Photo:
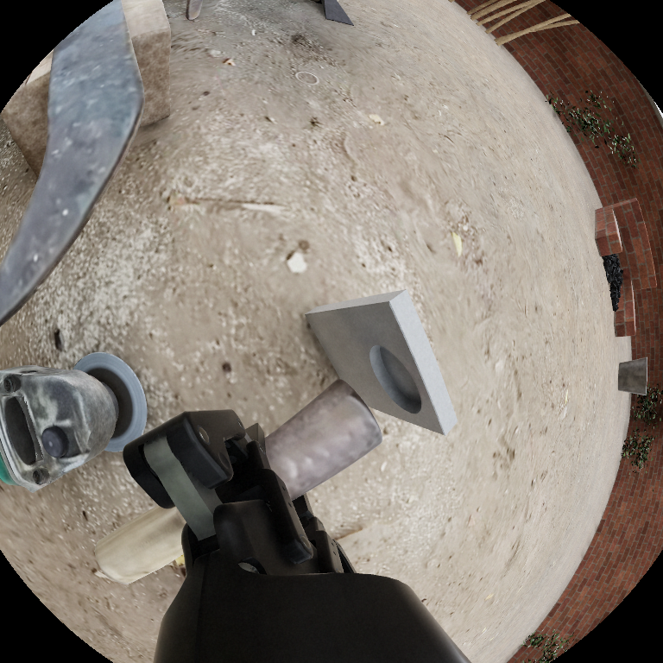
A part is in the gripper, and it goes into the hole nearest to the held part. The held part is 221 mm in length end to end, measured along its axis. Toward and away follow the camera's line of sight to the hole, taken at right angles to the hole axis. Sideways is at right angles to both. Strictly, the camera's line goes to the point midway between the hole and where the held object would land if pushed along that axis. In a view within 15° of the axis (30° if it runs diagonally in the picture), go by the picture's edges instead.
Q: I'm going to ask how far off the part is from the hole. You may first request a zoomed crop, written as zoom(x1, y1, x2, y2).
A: zoom(90, 250, 440, 600)
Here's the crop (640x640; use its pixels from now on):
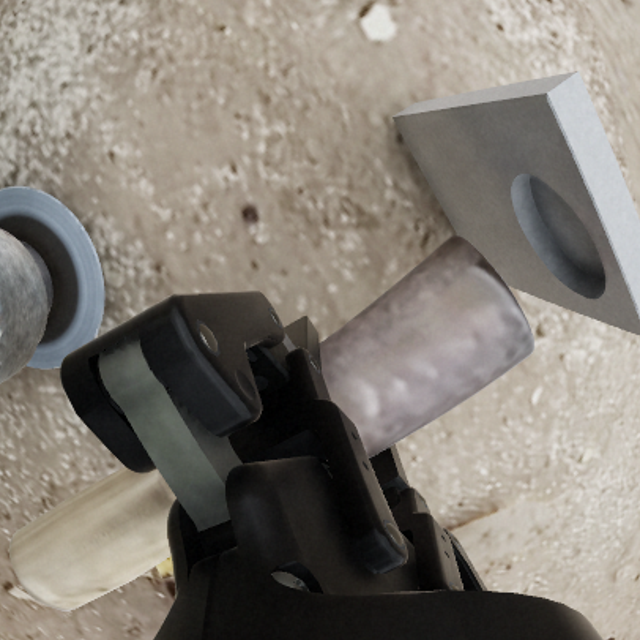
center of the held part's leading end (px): (492, 295)
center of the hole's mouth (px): (556, 239)
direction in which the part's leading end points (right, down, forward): [0.78, -0.50, 0.38]
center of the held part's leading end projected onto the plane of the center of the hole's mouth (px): (544, 250)
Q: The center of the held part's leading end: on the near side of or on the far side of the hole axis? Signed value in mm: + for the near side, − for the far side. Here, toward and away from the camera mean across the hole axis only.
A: -14.4
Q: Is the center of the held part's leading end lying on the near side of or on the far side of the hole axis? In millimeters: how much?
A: far side, 14.4 mm
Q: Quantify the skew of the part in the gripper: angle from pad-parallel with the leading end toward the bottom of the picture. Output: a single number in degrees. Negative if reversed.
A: -1
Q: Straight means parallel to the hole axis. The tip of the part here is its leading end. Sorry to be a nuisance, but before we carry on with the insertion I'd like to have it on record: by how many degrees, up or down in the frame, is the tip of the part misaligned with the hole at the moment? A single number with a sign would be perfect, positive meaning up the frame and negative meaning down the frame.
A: -2°
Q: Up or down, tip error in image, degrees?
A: Down 2°
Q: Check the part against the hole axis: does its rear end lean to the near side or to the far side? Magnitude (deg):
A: 0°
